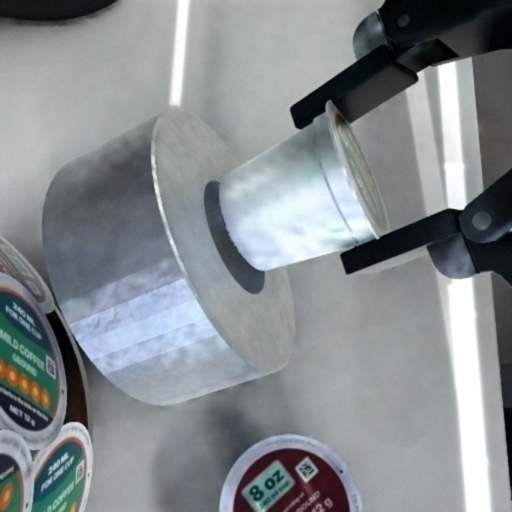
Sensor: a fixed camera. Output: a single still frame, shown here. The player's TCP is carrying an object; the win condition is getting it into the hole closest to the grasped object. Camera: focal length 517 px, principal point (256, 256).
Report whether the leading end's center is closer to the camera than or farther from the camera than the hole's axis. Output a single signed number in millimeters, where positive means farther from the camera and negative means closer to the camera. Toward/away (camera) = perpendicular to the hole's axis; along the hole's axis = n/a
5.8
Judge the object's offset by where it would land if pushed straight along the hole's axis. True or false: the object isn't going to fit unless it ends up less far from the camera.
True
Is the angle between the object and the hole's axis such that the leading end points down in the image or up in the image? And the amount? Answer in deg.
0°
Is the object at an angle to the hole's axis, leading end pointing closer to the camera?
no
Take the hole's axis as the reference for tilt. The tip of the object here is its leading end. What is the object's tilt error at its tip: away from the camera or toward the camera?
The tip is off by 4° away from the camera.
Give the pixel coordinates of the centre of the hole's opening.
(236, 236)
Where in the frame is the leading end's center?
(243, 224)
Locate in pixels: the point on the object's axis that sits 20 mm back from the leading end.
(293, 202)
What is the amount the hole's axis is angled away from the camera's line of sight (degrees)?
70
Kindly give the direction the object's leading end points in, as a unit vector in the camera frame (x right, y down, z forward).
[-0.86, 0.34, 0.38]
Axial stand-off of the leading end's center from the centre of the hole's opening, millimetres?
2.0 mm
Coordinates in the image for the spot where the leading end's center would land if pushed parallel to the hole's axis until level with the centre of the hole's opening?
(238, 226)
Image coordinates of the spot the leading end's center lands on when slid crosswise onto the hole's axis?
(241, 234)
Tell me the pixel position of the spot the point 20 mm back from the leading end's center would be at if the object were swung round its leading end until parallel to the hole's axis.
(294, 202)
